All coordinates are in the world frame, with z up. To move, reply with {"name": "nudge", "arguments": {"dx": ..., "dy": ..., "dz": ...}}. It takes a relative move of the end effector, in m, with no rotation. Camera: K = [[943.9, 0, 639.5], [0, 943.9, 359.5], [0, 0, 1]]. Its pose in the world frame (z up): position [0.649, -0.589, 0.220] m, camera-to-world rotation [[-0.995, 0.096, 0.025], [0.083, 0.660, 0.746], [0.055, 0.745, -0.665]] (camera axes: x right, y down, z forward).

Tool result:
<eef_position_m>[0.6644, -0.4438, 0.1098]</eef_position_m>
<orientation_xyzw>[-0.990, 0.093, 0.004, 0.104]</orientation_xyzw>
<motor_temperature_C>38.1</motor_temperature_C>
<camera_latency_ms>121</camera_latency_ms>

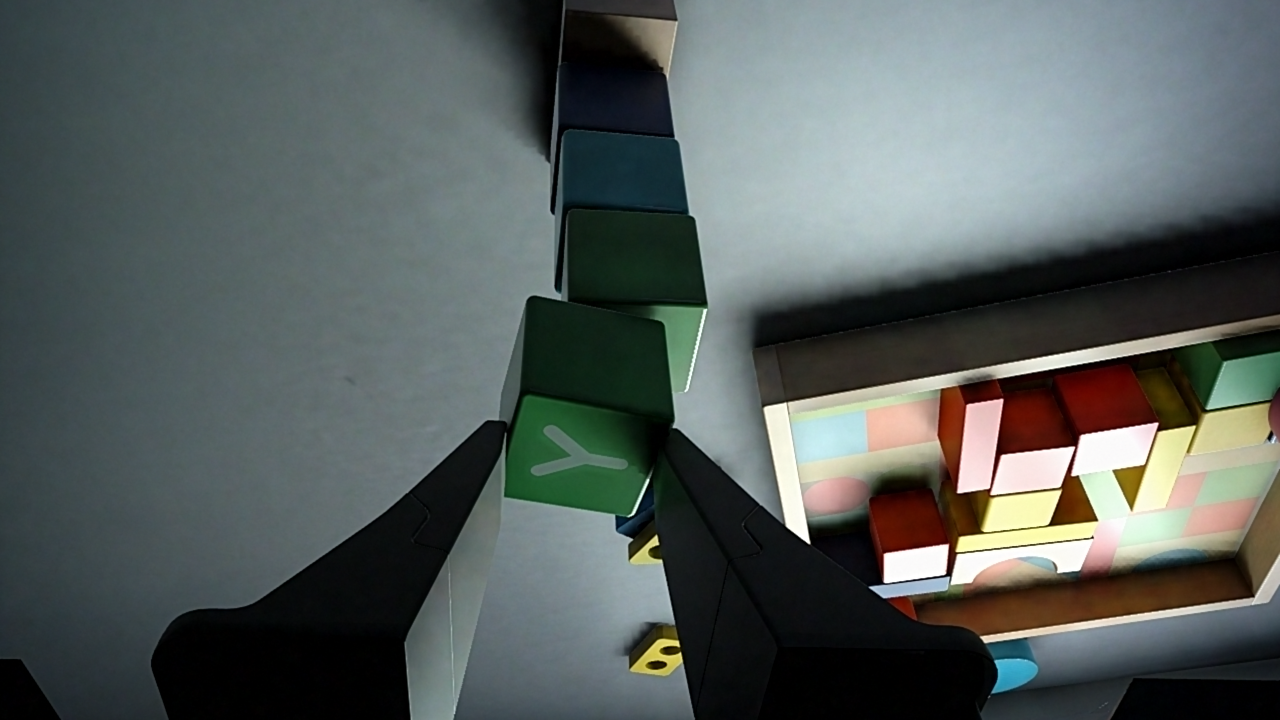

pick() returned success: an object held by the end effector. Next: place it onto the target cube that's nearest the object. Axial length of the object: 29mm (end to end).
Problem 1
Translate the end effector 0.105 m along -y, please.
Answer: {"name": "nudge", "arguments": {"dx": 0.0000, "dy": -0.1050, "dz": 0.0000}}
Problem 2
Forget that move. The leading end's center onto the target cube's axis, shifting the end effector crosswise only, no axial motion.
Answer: {"name": "nudge", "arguments": {"dx": -0.0108, "dy": 0.0016, "dz": 0.0000}}
